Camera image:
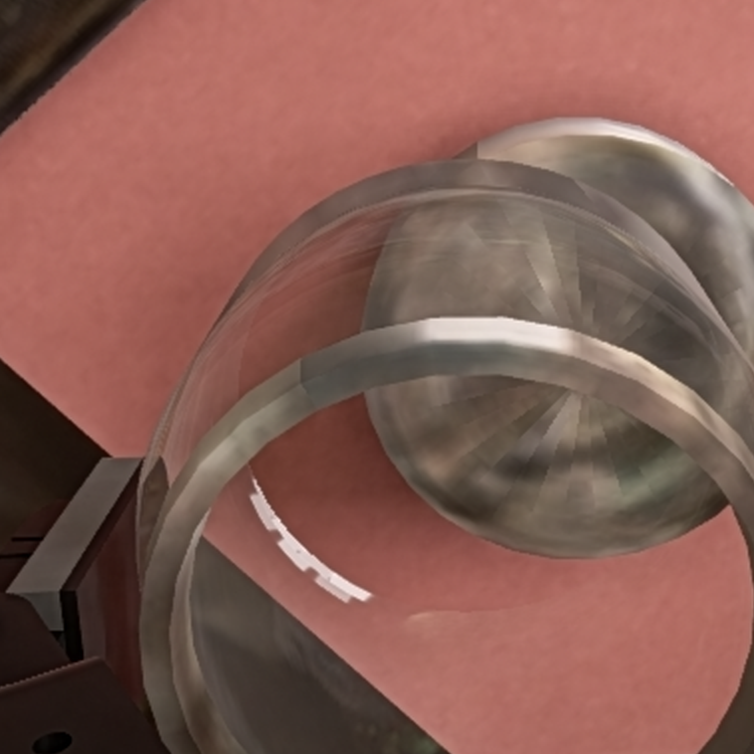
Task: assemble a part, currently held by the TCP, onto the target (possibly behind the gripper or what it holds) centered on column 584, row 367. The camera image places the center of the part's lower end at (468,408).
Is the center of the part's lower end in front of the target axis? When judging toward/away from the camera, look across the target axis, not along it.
no
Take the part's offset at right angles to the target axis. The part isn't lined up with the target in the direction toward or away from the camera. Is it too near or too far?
Too far
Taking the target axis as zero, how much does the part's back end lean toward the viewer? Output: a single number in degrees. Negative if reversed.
-1
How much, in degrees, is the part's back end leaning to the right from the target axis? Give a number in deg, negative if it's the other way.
0
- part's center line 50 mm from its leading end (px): (470,586)
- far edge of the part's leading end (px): (499,619)
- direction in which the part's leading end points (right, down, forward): [0.02, -0.28, 0.96]
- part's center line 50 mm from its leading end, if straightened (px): (467,576)
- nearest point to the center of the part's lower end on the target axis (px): (588,383)
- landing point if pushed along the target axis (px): (468,391)
